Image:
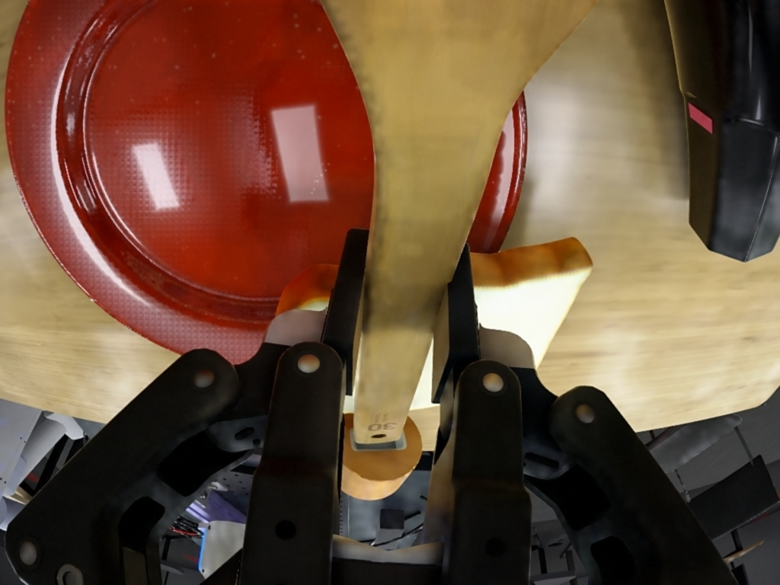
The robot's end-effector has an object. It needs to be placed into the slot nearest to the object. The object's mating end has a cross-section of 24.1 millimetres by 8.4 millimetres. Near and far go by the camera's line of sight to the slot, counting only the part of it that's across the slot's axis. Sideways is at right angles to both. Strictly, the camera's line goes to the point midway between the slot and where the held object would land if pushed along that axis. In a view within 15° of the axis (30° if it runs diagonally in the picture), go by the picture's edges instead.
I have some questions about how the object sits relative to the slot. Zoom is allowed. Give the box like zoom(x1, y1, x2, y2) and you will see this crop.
zoom(290, 360, 460, 530)
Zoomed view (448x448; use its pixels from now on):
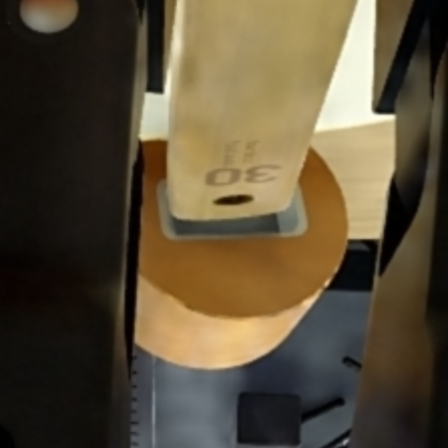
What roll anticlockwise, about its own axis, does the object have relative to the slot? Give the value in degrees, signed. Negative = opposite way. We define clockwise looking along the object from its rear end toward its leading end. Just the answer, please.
-1
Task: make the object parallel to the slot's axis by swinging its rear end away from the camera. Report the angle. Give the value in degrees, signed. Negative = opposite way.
15
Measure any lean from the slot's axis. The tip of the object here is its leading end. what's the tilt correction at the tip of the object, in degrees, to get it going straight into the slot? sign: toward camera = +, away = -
+15°
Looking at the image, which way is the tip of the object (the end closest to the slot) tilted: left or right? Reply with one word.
right
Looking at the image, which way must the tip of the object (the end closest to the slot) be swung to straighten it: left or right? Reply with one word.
left
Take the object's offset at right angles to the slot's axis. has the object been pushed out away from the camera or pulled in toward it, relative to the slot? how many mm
pulled in toward the camera, 8 mm
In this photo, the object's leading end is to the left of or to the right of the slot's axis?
left
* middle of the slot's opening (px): [232, 207]
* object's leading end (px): [228, 202]
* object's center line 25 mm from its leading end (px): [234, 164]
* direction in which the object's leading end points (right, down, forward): [-0.08, 0.60, 0.80]
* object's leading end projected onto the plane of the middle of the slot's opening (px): [213, 231]
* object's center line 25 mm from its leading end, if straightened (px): [258, 141]
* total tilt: 16°
